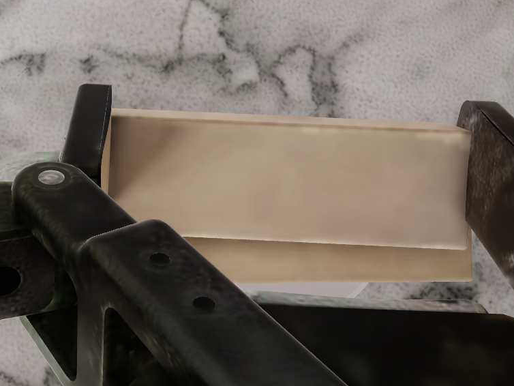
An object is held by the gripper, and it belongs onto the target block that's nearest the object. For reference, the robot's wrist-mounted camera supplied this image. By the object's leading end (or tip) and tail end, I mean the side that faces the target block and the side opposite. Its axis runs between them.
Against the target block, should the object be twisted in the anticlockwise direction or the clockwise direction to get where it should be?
anticlockwise

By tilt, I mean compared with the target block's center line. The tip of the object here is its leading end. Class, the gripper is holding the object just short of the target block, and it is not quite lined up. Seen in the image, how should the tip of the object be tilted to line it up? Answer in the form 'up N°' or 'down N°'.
down 10.3°

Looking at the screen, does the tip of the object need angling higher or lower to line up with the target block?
Lower

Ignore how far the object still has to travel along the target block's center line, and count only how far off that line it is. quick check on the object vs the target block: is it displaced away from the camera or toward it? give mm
toward the camera, 16.5 mm

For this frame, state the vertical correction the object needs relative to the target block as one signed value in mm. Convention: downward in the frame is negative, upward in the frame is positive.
-11.0 mm

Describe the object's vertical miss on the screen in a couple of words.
Too far up

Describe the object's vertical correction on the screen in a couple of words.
Move it down

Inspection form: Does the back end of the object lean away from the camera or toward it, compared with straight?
The back end leans 3.0° toward the camera.
